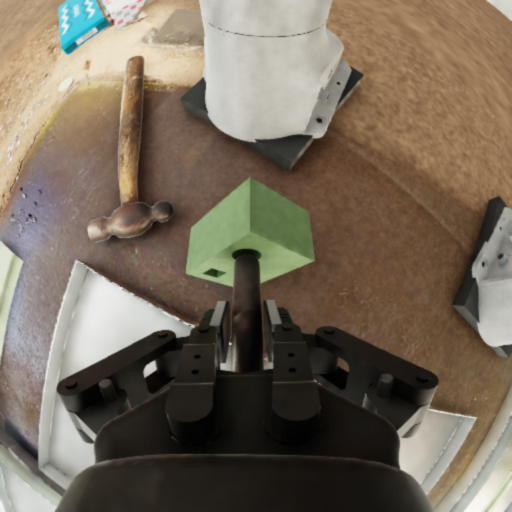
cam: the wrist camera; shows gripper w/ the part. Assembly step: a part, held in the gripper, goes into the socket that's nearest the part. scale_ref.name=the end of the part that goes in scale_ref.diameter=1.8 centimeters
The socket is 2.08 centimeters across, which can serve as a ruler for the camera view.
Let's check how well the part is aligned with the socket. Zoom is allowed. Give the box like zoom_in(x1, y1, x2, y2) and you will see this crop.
zoom_in(190, 240, 310, 360)
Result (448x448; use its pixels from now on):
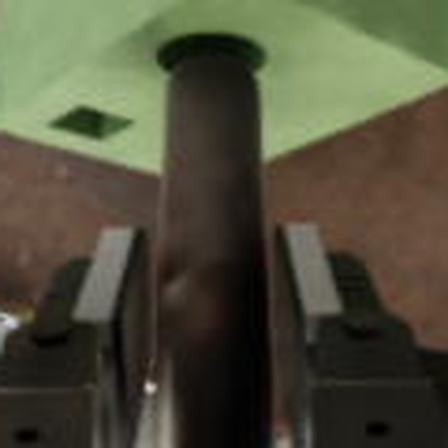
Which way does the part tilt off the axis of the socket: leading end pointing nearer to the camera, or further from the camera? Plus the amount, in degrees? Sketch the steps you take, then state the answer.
If it were straight, the part would be seen about 65° from end-on
It's seen about 53° from end-on
Its back end leans 65 - 53 = 12° nearer to the camera, so its leading end points further from the camera
Final answer: Further, 12°
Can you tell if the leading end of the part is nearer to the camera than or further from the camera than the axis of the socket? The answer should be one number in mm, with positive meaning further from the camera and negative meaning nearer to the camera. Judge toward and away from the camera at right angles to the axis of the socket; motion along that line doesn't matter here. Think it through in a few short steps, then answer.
Leading end at (212, 78), socket at (211, 58)
Gap along the axis ≈ 2.5 mm
Pushed straight in, it lands at (212, 66)
Its miss has a component of 8.0 px further from the camera
Scale that way ≈ 2.34 px/mm
Offset = 8.0 / 2.34 = 3.4 mm
Final answer: 3.4
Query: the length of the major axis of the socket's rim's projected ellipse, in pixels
111 px
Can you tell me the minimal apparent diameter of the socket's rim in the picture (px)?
50 px
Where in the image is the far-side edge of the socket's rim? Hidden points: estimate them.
(211, 82)
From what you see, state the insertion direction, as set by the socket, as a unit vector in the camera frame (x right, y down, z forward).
[-0.01, -0.90, 0.44]
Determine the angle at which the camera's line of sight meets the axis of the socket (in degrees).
64°
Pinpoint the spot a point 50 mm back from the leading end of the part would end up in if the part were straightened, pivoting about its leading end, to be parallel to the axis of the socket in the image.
(212, 340)
